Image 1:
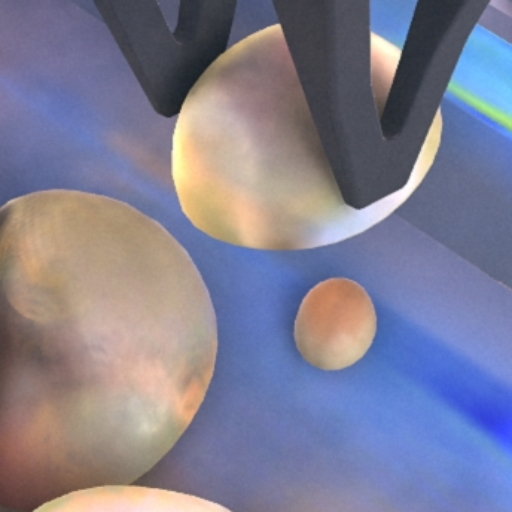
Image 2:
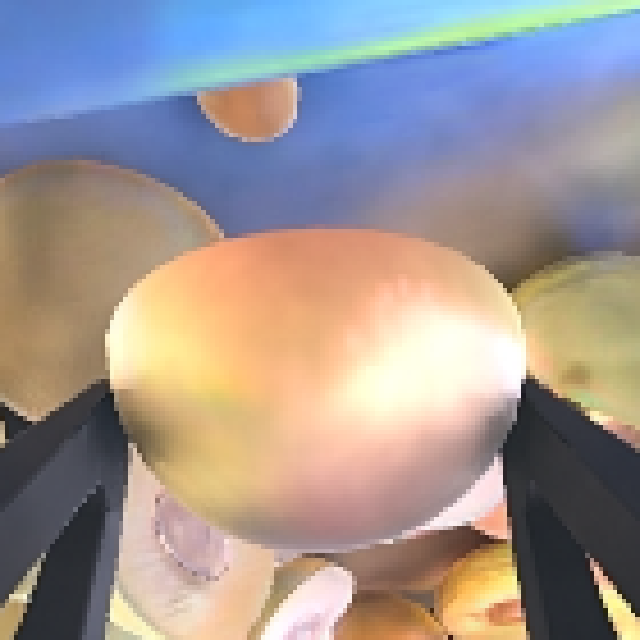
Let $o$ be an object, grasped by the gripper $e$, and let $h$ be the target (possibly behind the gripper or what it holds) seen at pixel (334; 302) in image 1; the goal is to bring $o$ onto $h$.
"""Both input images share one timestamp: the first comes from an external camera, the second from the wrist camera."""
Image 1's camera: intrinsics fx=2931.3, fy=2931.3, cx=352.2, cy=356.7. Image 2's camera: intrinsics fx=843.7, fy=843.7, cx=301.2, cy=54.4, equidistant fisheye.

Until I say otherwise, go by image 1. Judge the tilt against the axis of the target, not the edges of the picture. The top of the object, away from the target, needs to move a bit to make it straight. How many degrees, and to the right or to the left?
13.7° to the right
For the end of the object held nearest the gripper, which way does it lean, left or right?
left
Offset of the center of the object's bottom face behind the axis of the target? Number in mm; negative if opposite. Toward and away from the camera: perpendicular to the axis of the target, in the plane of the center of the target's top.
-1.8
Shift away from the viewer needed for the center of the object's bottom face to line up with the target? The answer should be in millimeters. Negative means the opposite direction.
+1.8
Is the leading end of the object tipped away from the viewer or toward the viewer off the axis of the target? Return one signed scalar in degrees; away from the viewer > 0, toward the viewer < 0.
-6.1
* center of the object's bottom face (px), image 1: (308, 152)
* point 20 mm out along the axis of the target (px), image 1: (334, 244)
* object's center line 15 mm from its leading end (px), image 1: (289, 99)
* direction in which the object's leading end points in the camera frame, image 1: [0.24, 0.65, 0.72]
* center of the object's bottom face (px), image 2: (318, 360)
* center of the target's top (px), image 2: (254, 113)
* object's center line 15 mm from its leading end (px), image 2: (319, 459)
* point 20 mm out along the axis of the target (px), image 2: (278, 183)
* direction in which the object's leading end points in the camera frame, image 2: [0.00, -0.60, 0.80]
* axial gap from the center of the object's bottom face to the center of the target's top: 52.3 mm
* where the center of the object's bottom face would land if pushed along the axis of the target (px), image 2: (243, 136)
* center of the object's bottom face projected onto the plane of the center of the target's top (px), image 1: (312, 309)
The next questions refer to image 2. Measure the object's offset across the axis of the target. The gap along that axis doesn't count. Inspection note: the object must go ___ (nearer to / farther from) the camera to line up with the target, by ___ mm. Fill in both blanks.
Nearer to, 4.1 mm
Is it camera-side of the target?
No.
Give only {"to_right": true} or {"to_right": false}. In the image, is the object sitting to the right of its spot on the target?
{"to_right": false}
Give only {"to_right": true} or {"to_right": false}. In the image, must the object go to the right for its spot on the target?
{"to_right": true}
